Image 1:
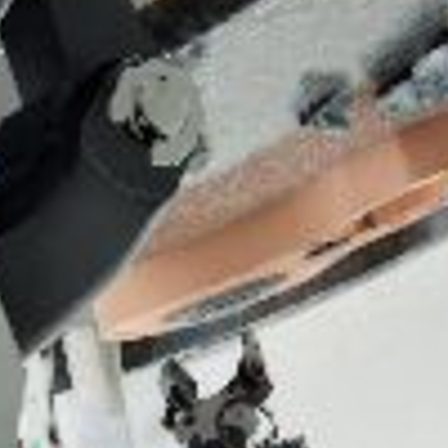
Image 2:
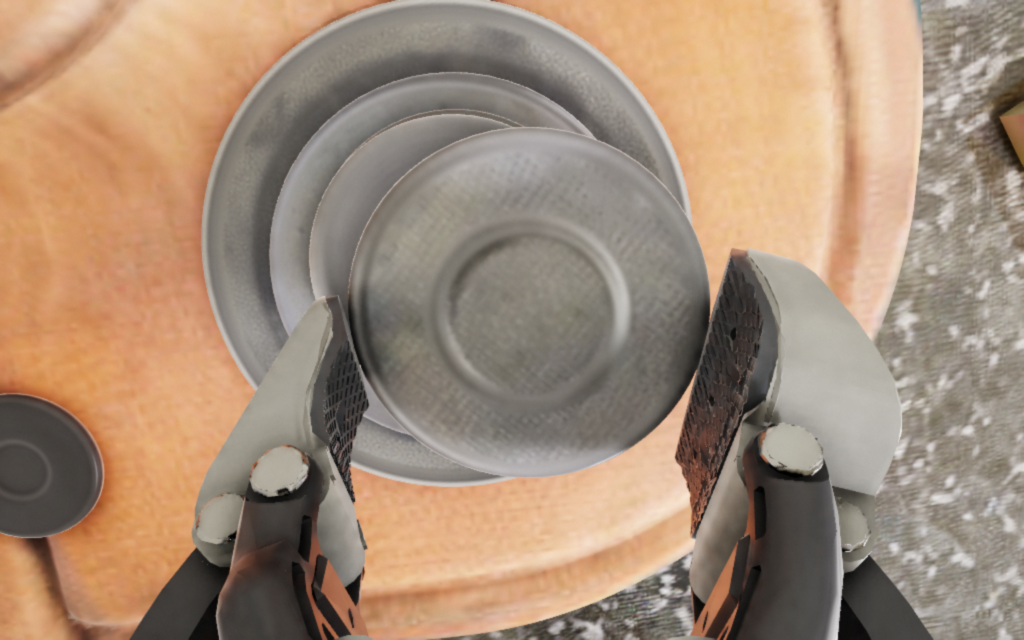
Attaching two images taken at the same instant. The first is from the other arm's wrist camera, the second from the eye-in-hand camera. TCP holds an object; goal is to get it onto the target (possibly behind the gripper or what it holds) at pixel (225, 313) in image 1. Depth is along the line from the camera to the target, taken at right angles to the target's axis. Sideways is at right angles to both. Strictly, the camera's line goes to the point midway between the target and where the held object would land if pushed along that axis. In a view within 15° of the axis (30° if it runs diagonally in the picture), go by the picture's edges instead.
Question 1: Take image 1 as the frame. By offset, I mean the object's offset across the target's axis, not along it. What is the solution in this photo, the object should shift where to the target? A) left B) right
B
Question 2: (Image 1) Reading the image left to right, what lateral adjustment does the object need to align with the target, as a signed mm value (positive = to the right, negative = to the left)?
+17.1 mm
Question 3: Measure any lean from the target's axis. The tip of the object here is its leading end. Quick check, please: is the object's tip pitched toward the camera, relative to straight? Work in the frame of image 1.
No
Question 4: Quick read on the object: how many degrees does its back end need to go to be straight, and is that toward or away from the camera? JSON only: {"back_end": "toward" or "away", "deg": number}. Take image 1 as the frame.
{"back_end": "away", "deg": 5}
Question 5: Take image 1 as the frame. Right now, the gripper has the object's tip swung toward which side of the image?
Left
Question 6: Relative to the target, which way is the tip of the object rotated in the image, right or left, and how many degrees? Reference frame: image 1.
Left, 3 degrees
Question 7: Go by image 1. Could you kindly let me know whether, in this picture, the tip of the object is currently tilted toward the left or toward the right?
The tip is tilted toward the left.
